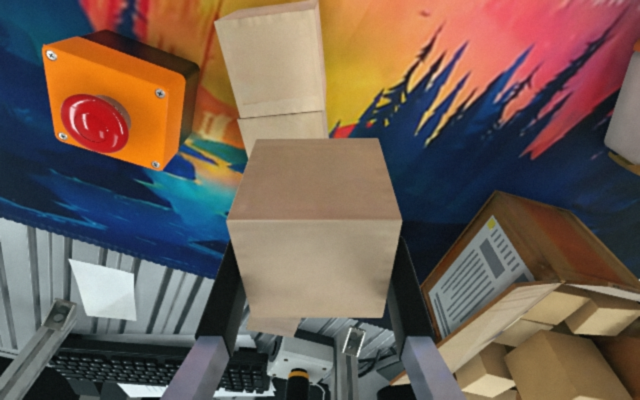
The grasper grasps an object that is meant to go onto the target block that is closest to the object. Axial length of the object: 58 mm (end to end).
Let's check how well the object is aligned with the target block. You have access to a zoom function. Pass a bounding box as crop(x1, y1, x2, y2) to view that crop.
crop(170, 20, 510, 360)
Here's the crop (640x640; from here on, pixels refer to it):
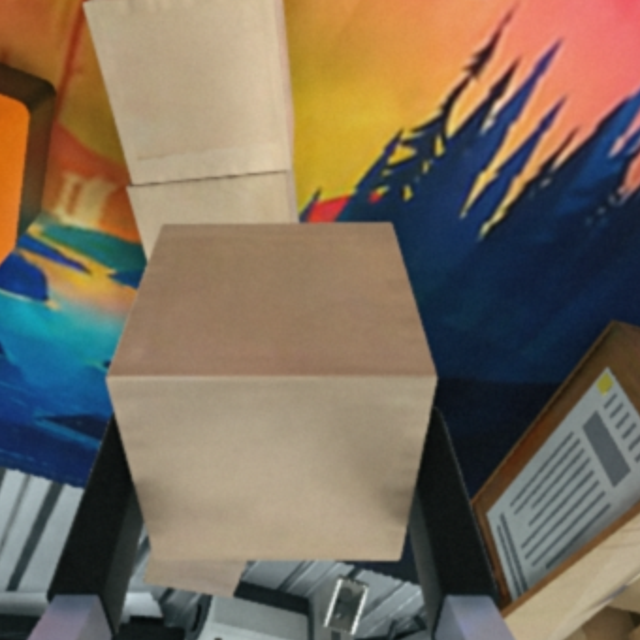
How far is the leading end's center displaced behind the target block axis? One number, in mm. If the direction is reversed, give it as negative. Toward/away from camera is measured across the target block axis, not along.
-19.4
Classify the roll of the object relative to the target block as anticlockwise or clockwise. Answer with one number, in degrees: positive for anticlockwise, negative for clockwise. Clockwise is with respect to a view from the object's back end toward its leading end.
-6
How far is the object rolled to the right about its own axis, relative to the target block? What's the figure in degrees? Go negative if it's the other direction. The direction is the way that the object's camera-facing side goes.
6
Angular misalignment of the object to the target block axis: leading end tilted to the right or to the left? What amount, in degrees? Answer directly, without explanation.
1 deg left
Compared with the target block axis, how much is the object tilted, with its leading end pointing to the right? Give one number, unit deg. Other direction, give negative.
-1
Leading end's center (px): (278, 315)
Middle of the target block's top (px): (218, 251)
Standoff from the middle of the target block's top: 64.9 mm
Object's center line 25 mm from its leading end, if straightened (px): (275, 372)
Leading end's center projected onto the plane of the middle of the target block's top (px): (284, 215)
